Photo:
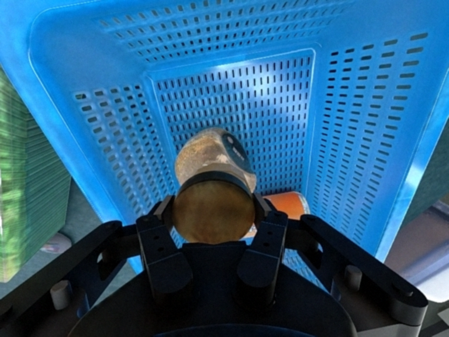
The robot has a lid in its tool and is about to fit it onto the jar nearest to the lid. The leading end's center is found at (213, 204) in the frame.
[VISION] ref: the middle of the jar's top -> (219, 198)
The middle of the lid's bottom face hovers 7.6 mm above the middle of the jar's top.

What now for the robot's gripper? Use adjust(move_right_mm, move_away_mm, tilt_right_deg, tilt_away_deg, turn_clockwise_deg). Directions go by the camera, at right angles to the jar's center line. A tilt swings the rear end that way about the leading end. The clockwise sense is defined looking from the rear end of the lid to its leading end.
adjust(5.1, -0.7, 1, 5, 0)
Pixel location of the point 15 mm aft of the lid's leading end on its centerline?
(213, 215)
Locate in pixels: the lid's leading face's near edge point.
(211, 170)
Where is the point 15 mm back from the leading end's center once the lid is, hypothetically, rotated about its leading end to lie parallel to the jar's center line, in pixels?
(214, 216)
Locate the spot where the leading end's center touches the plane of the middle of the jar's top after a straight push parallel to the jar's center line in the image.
(213, 199)
